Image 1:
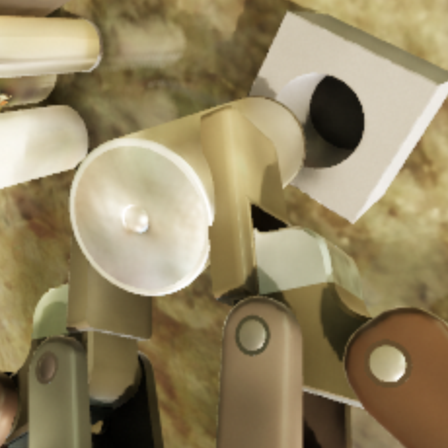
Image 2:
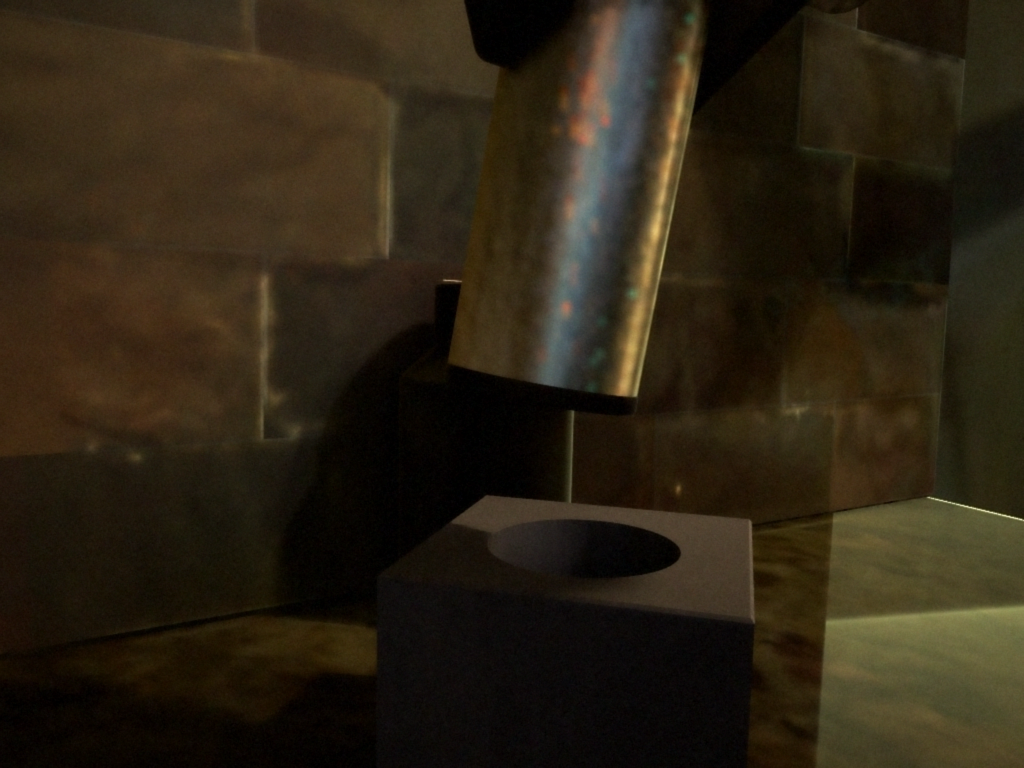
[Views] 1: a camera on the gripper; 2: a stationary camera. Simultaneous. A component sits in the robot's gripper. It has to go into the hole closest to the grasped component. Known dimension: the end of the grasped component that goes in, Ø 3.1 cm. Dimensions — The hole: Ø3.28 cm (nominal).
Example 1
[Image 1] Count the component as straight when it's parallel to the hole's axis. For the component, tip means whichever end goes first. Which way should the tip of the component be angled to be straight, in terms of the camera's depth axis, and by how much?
Toward the camera, 8.3°
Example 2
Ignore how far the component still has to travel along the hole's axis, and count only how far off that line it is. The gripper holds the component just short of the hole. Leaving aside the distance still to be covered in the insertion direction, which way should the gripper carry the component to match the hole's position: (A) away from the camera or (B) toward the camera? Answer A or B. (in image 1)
B
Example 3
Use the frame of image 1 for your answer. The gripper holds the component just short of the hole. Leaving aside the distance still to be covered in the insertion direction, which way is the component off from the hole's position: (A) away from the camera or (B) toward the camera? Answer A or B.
A
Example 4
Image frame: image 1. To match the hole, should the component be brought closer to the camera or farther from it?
Closer
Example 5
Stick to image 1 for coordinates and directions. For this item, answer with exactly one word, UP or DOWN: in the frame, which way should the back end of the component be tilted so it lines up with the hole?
UP
